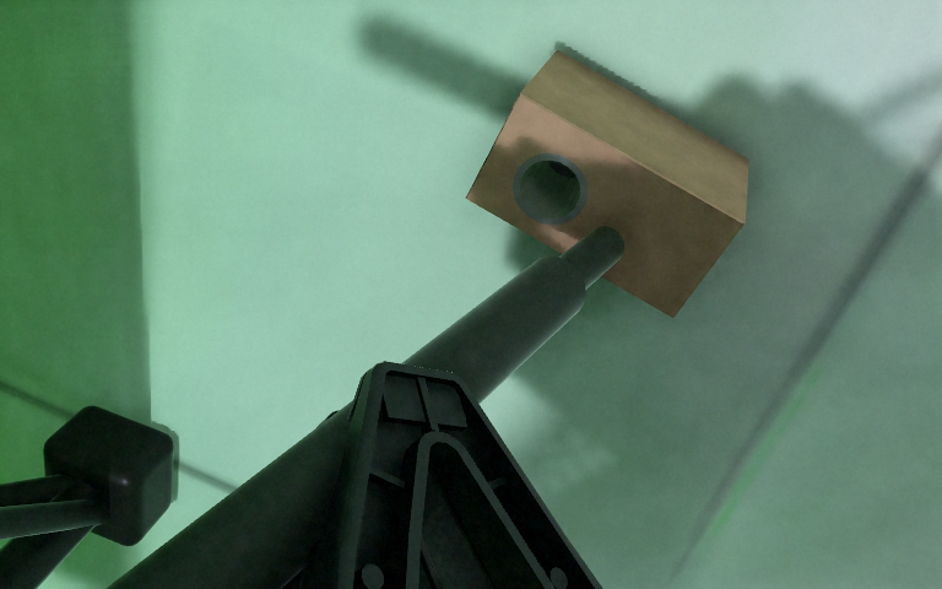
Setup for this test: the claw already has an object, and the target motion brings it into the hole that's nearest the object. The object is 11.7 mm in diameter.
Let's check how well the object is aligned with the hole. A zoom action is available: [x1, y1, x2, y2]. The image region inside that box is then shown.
[480, 60, 760, 340]
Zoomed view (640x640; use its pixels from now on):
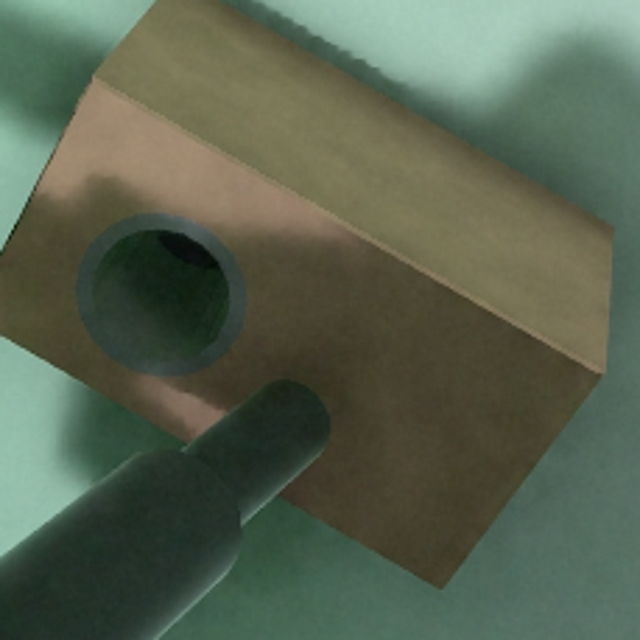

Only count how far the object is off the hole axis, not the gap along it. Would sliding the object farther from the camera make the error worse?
Yes

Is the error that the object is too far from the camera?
Yes

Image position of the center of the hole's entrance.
[160, 296]

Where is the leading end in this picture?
[292, 419]

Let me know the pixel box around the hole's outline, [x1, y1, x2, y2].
[92, 230, 229, 361]

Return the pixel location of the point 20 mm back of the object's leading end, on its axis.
[191, 504]

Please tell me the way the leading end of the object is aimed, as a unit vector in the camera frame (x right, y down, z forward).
[0.52, -0.38, 0.77]

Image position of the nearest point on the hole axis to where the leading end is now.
[143, 326]

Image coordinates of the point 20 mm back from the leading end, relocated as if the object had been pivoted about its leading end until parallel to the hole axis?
[253, 526]

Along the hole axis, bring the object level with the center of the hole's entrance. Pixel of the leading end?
[304, 386]
